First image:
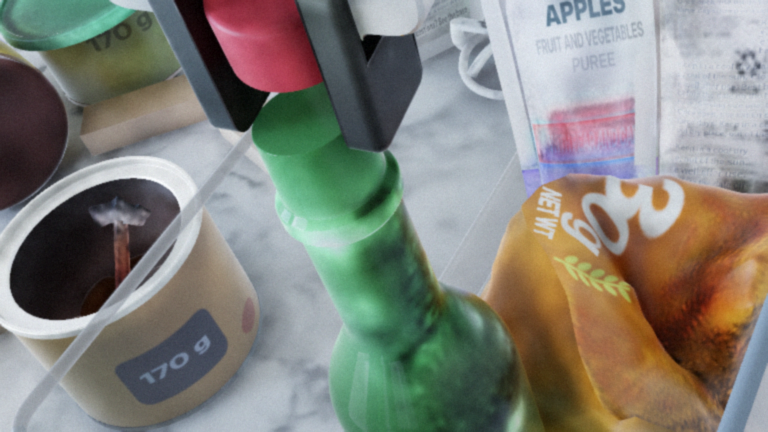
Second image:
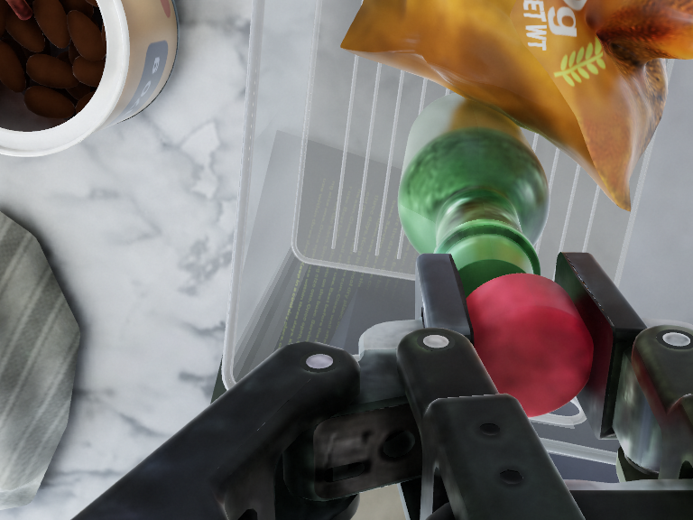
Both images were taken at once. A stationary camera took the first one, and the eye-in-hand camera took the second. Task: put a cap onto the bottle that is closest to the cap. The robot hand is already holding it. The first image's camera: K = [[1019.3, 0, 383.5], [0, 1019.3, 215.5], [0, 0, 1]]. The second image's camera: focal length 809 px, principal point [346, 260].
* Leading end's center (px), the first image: [296, 40]
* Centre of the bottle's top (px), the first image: [304, 115]
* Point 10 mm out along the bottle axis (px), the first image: [285, 74]
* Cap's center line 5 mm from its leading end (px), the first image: [287, 20]
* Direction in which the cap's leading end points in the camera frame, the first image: [0.22, 0.55, 0.80]
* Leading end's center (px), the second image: [514, 327]
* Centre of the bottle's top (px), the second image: [489, 306]
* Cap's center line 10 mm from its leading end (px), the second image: [525, 355]
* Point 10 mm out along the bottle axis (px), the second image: [492, 324]
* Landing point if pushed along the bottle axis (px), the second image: [507, 297]
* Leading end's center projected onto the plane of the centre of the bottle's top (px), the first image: [325, 108]
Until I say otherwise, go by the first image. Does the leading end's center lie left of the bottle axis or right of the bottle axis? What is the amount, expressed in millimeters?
4.1 mm right
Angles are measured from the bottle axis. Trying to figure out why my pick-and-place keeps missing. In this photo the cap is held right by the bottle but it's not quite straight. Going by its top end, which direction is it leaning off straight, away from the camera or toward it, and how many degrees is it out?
Toward the camera, 10°
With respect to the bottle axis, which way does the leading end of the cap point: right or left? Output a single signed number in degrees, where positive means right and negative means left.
-1
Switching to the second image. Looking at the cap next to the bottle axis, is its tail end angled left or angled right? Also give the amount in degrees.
5° right
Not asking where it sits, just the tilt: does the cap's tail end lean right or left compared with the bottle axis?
Right
